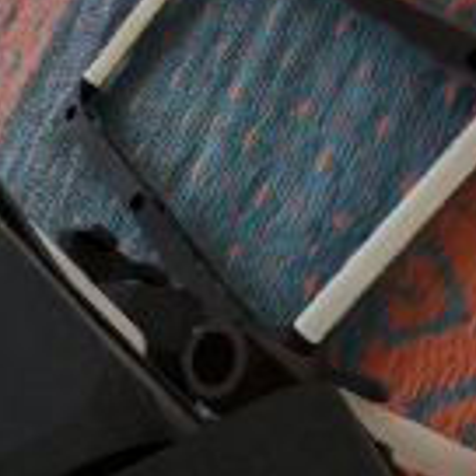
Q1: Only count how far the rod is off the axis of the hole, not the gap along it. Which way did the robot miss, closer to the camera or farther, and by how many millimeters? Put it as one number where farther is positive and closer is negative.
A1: +6.3 mm
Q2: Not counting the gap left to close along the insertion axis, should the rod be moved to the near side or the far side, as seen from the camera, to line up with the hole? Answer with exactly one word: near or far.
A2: near
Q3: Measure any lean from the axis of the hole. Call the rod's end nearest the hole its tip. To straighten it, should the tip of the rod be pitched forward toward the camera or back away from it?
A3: The tip should be pitched forward toward the camera.
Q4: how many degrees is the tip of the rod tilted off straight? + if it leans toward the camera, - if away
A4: -17.4°
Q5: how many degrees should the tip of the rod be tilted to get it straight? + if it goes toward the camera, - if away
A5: +17.4°
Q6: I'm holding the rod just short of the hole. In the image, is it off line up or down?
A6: down
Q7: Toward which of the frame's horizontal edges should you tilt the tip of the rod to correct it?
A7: Toward the top edge
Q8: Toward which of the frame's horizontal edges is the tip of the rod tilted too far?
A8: Toward the bottom edge
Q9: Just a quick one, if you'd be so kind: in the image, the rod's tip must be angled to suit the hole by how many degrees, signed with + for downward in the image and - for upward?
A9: -9.8°
